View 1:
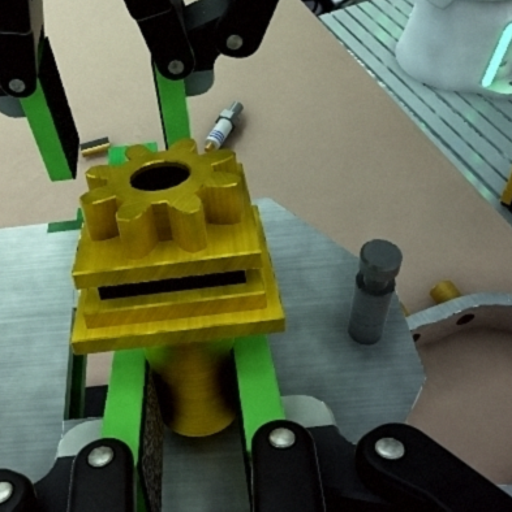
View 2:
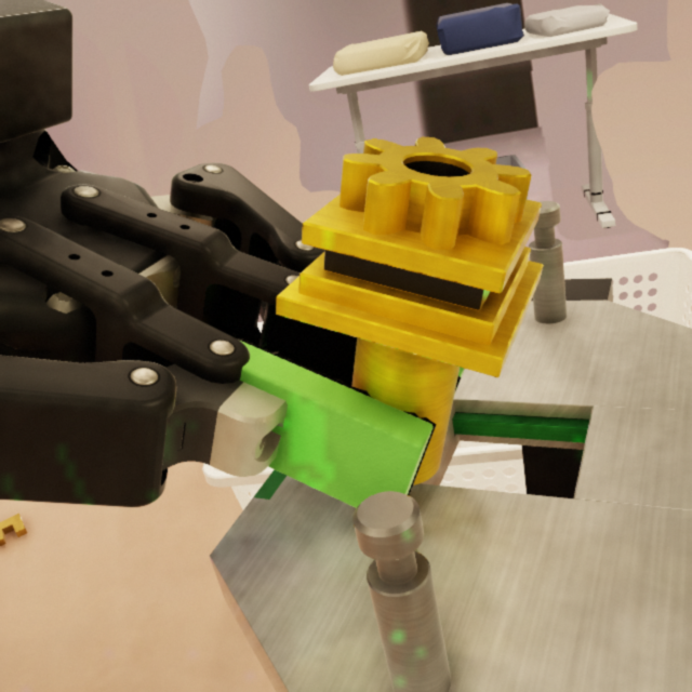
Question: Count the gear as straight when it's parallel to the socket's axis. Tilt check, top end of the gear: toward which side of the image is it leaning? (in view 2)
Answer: Right

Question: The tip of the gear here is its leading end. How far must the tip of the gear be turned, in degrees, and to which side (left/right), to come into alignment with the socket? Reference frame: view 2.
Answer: 16 degrees, right

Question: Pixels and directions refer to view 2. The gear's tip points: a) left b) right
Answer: a

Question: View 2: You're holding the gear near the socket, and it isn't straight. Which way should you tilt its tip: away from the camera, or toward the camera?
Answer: toward

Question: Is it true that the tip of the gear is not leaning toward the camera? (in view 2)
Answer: Yes

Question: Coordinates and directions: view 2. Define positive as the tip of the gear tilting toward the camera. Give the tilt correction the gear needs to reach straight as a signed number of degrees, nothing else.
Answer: 5

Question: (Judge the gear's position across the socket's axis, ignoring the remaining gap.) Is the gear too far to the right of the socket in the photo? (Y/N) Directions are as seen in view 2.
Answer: N

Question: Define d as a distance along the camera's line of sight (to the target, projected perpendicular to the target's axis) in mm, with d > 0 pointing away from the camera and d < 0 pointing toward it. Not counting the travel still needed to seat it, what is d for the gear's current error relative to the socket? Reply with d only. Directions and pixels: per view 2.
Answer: -11.8
